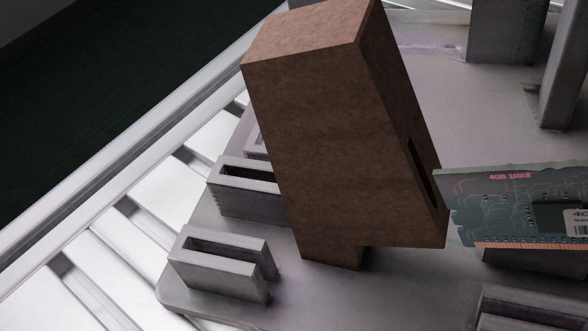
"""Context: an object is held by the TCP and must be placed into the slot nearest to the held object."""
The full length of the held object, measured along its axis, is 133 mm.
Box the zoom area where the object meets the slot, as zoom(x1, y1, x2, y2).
zoom(258, 1, 588, 331)
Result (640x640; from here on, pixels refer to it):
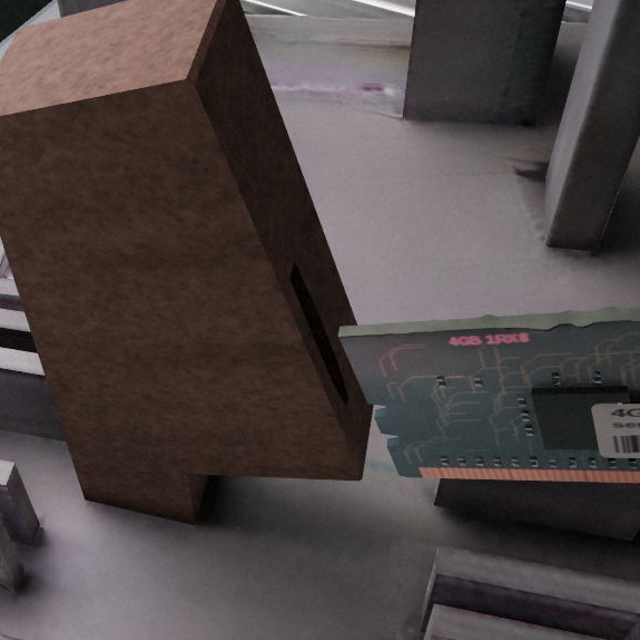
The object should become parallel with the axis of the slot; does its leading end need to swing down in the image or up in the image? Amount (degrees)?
up, 1 degree
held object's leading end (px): (371, 407)
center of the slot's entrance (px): (322, 339)
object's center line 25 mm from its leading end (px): (595, 403)
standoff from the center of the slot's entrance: 11.8 mm
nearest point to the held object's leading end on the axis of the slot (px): (402, 336)
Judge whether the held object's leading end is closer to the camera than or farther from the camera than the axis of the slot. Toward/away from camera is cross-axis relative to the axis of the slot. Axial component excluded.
closer
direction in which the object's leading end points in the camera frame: [-0.84, 0.07, 0.54]
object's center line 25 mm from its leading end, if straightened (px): (596, 407)
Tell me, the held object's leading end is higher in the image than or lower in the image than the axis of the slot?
lower
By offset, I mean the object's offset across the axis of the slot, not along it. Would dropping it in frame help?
No
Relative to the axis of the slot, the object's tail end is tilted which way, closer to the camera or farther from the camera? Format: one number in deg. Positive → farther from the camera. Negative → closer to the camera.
-1
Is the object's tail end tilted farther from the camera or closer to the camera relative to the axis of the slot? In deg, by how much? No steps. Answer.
closer, 1 degree
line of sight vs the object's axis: 75 degrees
